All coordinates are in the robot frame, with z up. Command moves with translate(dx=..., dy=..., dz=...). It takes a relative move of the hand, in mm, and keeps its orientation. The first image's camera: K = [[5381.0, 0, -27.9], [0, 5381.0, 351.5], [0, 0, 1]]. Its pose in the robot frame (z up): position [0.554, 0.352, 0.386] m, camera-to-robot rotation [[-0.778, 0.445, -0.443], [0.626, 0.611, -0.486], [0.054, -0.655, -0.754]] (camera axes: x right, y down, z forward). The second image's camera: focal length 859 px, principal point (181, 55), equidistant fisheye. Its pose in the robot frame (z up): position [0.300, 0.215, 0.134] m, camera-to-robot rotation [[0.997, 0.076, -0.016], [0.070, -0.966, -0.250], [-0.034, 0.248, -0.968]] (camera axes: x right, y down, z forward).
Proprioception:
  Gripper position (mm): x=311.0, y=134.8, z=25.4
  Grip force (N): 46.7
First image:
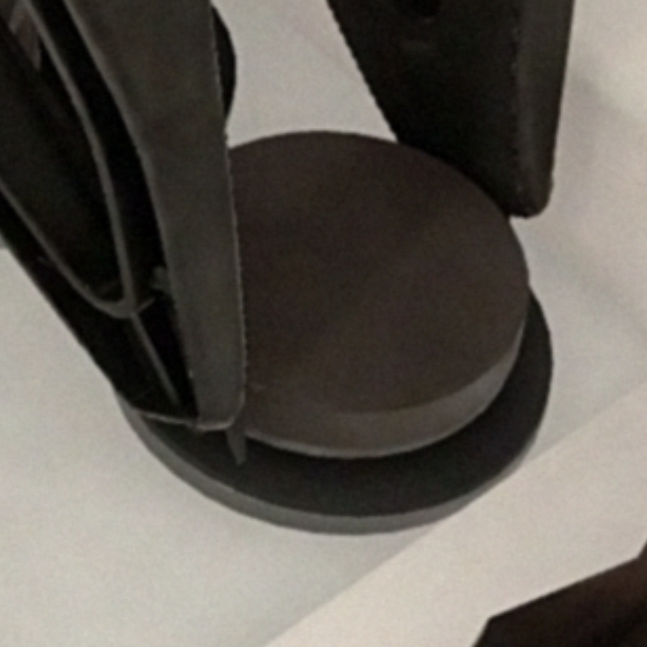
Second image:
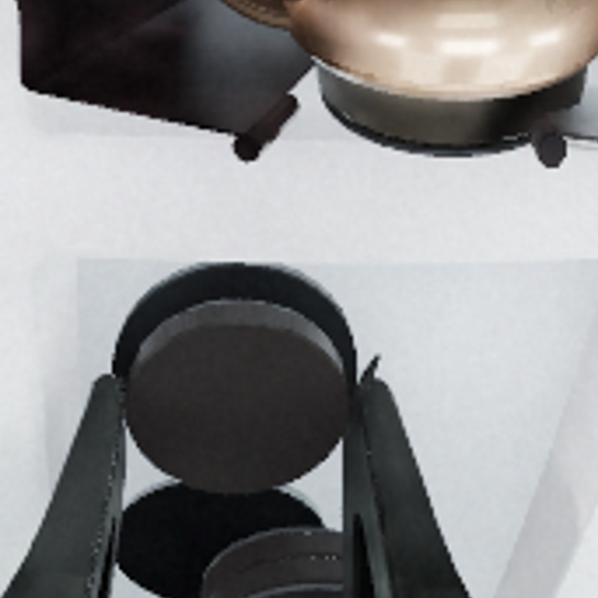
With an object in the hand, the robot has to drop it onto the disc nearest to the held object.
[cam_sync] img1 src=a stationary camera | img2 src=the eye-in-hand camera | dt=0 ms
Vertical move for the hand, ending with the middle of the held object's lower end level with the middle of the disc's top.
translate(dx=0.0, dy=0.0, dz=-2.6)
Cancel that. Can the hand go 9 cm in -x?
translate(dx=-90.0, dy=0.0, dz=0.0)
